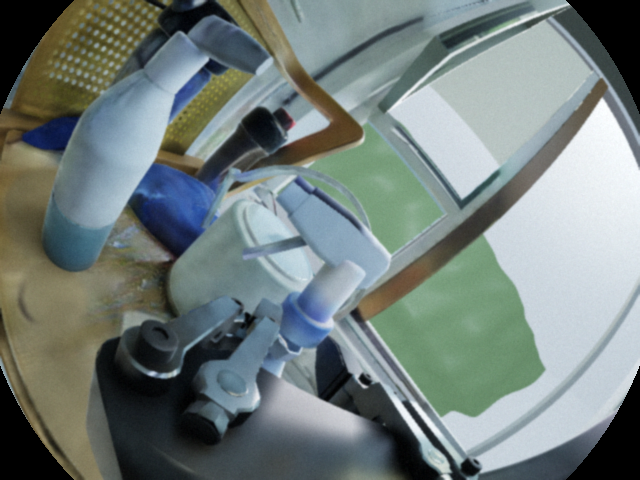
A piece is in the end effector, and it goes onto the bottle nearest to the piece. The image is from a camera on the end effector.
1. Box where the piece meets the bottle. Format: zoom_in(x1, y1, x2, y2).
zoom_in(200, 180, 450, 430)
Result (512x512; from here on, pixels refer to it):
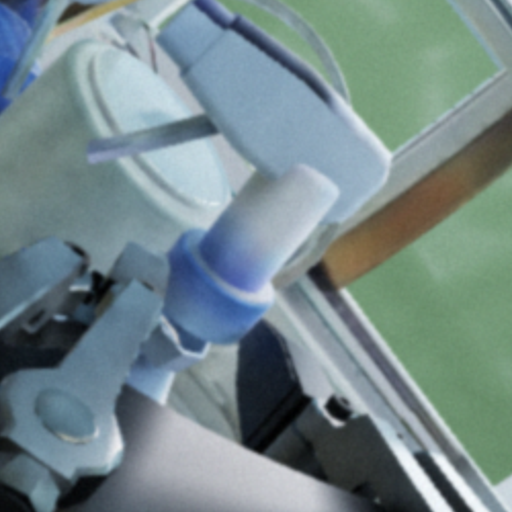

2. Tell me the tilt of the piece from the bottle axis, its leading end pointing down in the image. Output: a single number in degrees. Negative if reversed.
16

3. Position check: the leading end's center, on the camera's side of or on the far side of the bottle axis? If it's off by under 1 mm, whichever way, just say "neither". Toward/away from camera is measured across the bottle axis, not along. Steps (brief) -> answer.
Leading end at (198, 302), bottle at (184, 323)
Gap along the axis ≈ 17.0 mm
Pushed straight on, it lands at (157, 327)
Its miss has a component of 25.0 px towards the camera
Scale that way ≈ 1.64 px/mm
Offset = 25.0 / 1.64 = 15.2 mm
So: camera's side

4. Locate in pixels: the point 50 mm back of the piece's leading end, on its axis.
(306, 171)

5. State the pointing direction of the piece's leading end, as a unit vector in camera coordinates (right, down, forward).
[-0.59, 0.79, 0.16]

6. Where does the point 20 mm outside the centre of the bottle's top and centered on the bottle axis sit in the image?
(230, 295)
